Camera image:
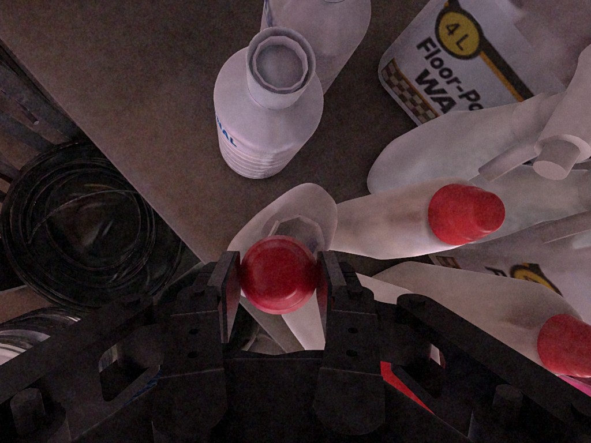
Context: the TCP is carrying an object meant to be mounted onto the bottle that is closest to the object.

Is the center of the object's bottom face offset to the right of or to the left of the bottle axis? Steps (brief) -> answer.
Leading end at (278, 274), bottle at (297, 242)
Gap along the axis ≈ 13.2 mm
Pushed straight on, it lands at (275, 270)
Its miss has a component of 21.9 px to the left
Scale that way ≈ 2.04 px/mm
Offset = 21.9 / 2.04 = 10.7 mm
So: Left
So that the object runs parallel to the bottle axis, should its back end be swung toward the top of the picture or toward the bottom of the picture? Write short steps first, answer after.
Leading end at (278, 274)
20 mm back along its center line: (277, 274)
If it were straight, that would be at (285, 280)
The difference has a component of 6.1 px toward the top of the picture
At about 2.55 px/mm, that's 6.1 / 2.55 = 2.4 mm
Its back end leans asin(2.4 / 20) = 7° that way, so its leading end points toward the bottom of the picture
So: Down
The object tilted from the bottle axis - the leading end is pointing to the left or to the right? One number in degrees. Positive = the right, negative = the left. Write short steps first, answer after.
Leading end at (278, 274)
20 mm back along its center line: (277, 274)
If it were straight, that would be at (285, 280)
The difference has a component of 8.1 px to the left
At about 2.52 px/mm, that's 8.1 / 2.52 = 3.2 mm
Its back end leans asin(3.2 / 20) = 9° that way, so its leading end points to the right
So: +9
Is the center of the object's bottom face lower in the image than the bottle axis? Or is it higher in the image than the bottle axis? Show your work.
Leading end at (278, 274), bottle at (297, 242)
Gap along the axis ≈ 13.2 mm
Pushed straight on, it lands at (275, 270)
Its miss has a component of 27.8 px toward the bottom of the picture
Scale that way ≈ 2.07 px/mm
Offset = 27.8 / 2.07 = 13.4 mm
So: Lower
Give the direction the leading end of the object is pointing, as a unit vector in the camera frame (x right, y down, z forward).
[-0.01, 0.14, 0.99]
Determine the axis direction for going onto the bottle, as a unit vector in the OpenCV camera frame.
[-0.17, 0.02, 0.98]
